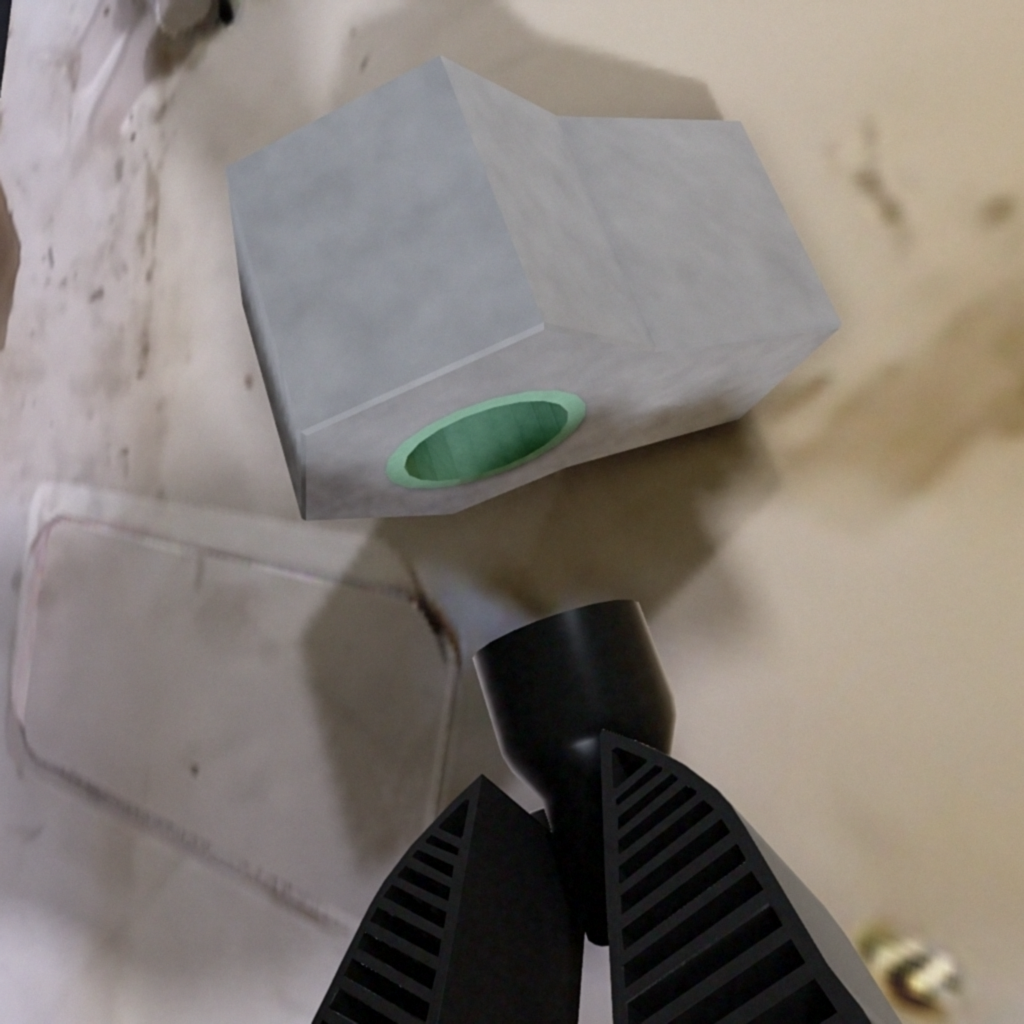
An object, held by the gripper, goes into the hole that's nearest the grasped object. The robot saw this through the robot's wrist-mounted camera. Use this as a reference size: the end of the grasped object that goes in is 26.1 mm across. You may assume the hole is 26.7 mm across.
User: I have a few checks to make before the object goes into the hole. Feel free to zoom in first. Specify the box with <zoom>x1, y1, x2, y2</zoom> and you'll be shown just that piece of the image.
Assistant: <zoom>200, 300, 740, 840</zoom>
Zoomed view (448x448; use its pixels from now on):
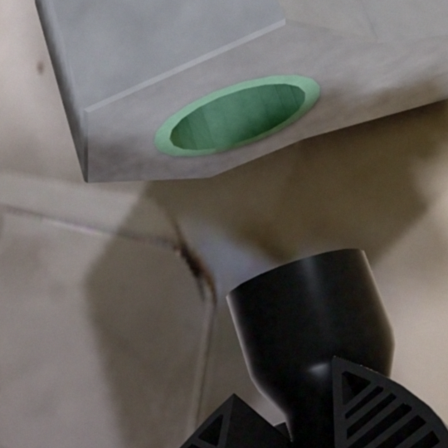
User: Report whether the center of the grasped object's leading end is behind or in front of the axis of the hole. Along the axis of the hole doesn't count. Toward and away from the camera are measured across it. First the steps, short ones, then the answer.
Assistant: Leading end at x=295, y=276, hole at x=238, y=119
Gap along the axis ≈ 31.0 mm
Pushed straight in, it lands at x=242, y=124
Its miss has a component of 6.0 px away from the viewer
Scale that way ≈ 1.77 px/mm
Offset = 6.0 / 1.77 = 3.4 mm
So: behind
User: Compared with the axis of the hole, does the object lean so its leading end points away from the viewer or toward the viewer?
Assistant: away
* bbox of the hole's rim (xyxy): [169, 83, 305, 149]
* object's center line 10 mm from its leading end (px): x=313, y=329
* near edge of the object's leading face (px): x=290, y=262
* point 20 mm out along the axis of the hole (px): x=272, y=217
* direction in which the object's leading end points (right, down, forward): [-0.30, -0.89, 0.33]
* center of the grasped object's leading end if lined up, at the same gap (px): x=293, y=274
